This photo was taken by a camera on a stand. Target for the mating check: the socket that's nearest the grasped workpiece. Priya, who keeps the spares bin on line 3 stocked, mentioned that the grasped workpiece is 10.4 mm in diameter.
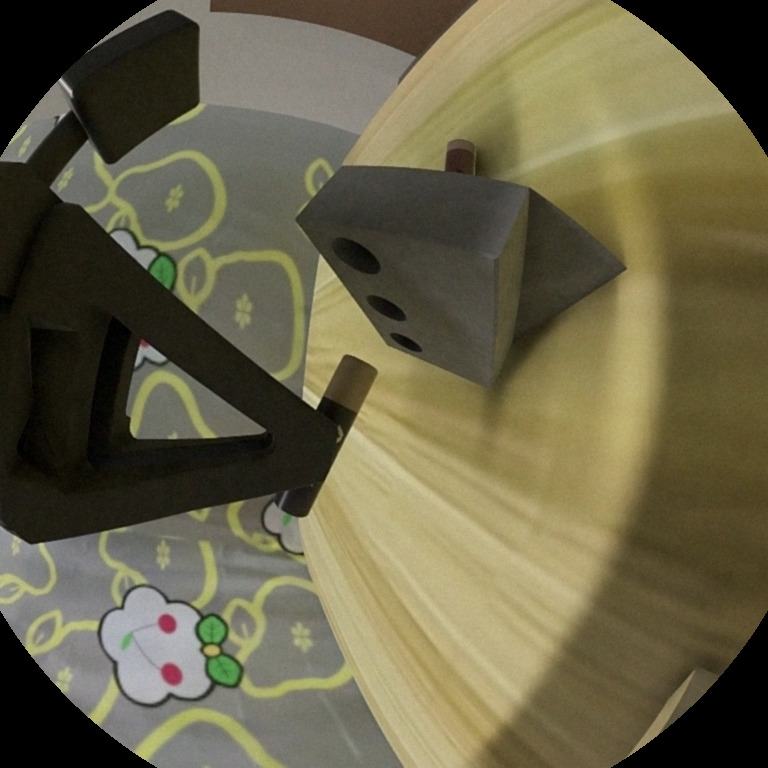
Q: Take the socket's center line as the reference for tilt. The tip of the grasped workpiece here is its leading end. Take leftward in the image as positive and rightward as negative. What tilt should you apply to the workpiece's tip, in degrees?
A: -2°
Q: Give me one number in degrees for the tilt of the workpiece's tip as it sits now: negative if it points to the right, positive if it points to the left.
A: +2°
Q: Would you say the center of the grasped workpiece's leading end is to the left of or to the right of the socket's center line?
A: Right
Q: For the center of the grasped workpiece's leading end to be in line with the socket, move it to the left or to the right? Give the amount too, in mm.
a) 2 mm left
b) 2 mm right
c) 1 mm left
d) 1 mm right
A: a
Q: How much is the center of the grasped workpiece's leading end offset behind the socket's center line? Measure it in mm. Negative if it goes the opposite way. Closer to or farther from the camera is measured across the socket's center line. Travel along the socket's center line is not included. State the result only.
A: 3
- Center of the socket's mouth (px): [386, 308]
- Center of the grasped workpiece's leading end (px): [361, 362]
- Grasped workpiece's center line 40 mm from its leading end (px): [295, 497]
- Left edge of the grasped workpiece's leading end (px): [344, 353]
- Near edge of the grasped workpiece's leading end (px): [363, 360]
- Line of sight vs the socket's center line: 70°
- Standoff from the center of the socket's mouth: 15 mm
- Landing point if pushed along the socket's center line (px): [389, 314]
